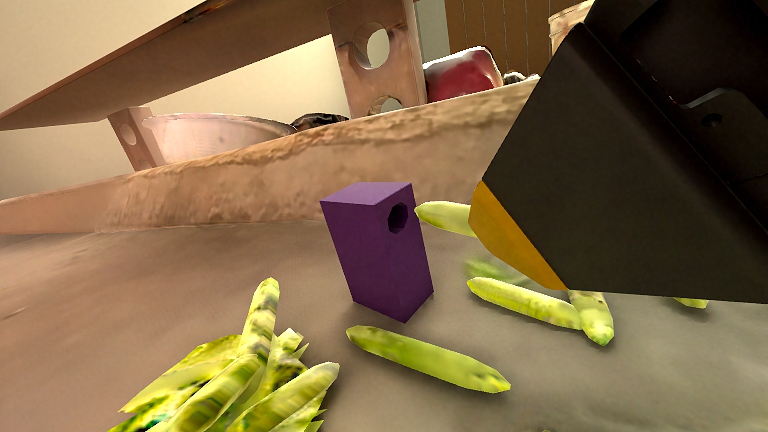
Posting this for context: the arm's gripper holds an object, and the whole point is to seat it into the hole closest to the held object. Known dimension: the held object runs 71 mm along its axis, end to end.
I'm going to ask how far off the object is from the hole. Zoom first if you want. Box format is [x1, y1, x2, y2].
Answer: [380, 160, 490, 270]
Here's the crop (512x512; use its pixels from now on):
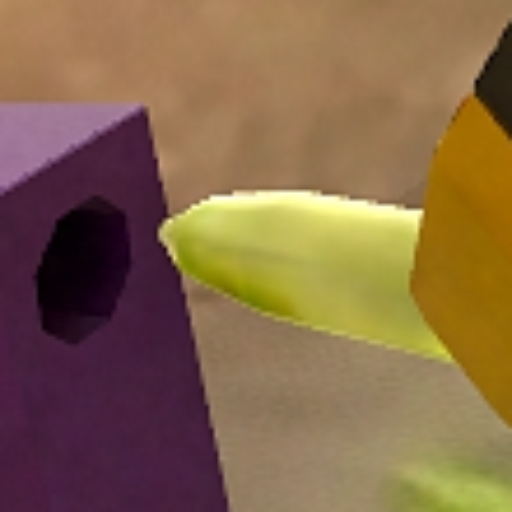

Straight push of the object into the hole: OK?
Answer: Not yet. Tilt the object's back end 6° up in the image and 4° toward the camera, pivoting on its leading end. Move the object 5 mm down in the image. Then guide it straight in.

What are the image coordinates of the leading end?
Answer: [164, 229]

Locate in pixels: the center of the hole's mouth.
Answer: [85, 270]

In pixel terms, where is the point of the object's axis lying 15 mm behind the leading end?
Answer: [291, 255]

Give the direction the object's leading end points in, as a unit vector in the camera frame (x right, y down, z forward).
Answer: [-0.76, -0.19, 0.62]

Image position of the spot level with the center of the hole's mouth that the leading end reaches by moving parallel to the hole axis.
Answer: [83, 222]
